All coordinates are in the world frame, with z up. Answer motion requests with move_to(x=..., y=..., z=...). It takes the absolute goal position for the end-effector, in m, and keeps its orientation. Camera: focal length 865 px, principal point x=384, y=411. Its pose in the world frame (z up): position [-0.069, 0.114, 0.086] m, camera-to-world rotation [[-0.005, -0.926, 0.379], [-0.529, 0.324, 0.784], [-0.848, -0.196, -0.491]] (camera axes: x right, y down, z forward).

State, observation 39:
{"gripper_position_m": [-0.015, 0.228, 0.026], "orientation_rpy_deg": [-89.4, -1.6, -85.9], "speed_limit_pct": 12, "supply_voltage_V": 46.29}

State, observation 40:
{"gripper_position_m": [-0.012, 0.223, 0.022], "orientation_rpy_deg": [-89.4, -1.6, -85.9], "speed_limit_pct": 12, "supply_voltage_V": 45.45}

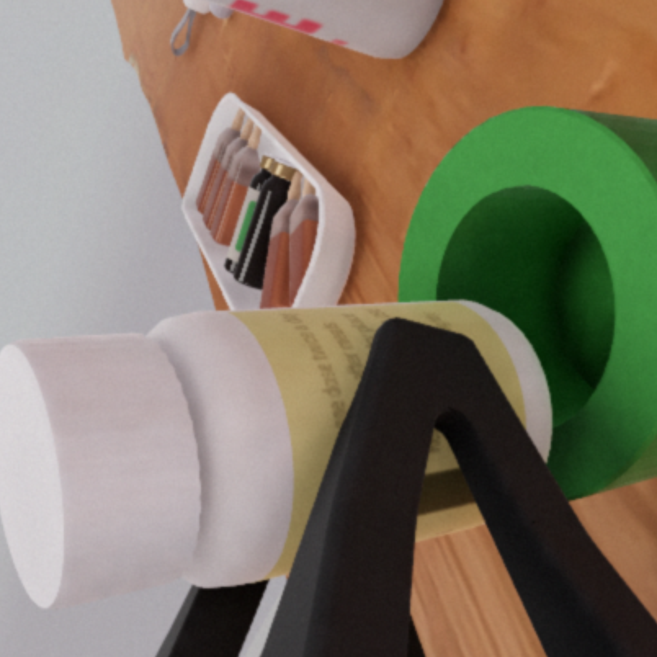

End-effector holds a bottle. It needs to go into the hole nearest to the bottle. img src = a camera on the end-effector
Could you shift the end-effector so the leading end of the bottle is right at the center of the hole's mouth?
move_to(x=0.000, y=0.209, z=0.025)

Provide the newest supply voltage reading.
45.45 V
